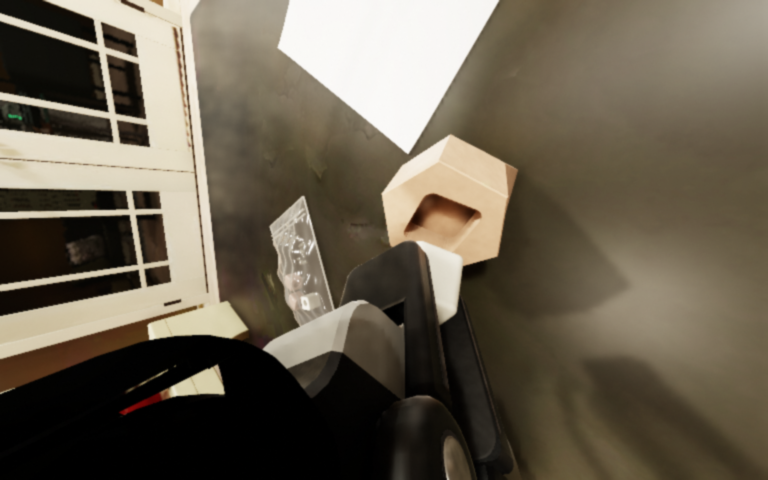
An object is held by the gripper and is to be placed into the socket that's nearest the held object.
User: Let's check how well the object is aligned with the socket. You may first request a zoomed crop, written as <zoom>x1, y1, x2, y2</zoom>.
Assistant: <zoom>360, 130, 520, 290</zoom>
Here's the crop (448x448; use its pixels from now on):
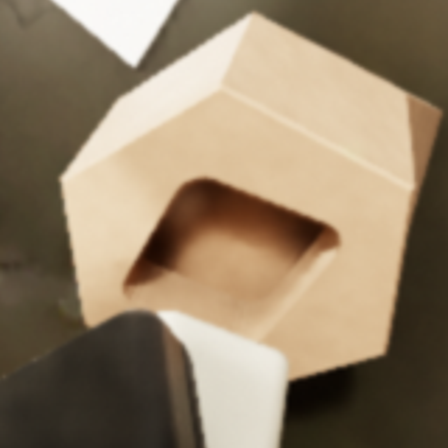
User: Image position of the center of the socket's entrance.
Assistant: [222, 268]
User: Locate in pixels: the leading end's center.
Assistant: [189, 374]
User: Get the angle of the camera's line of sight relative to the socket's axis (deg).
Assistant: 35
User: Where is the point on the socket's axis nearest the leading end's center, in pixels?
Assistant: [191, 375]
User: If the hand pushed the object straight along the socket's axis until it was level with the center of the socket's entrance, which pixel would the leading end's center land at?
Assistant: [221, 267]
